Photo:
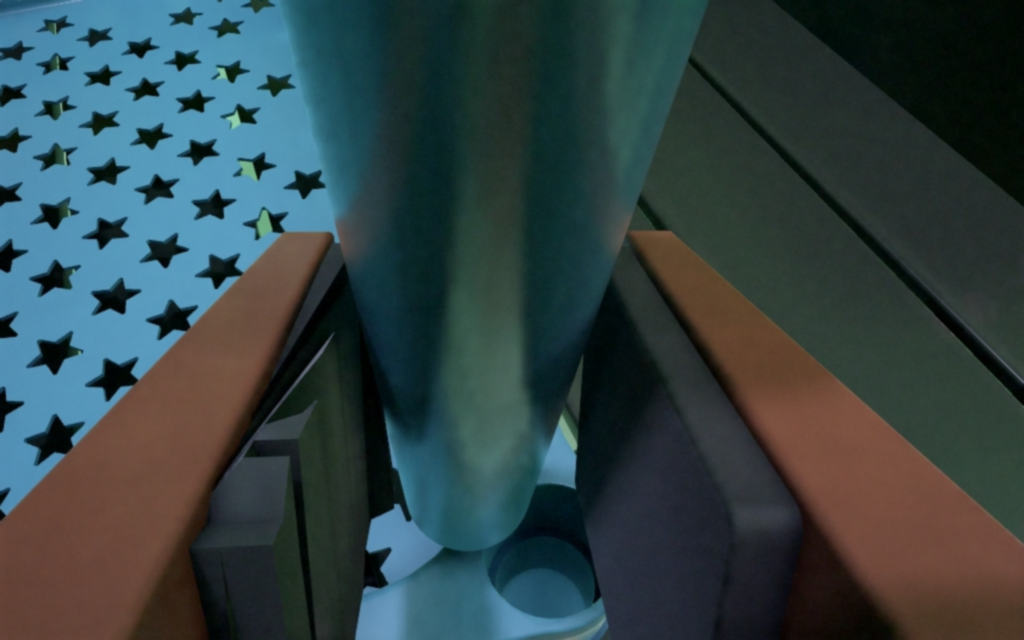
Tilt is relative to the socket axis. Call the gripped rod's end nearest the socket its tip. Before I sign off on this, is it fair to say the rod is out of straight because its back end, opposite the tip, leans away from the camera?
No

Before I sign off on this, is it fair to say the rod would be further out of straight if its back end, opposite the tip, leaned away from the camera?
No

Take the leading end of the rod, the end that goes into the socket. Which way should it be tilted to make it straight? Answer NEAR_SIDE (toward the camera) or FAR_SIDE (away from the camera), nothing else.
NEAR_SIDE

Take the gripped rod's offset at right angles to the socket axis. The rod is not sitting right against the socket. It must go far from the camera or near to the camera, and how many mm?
Near to the camera, by 6.0 mm.

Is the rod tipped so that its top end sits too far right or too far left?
right

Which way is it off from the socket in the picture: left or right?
Left
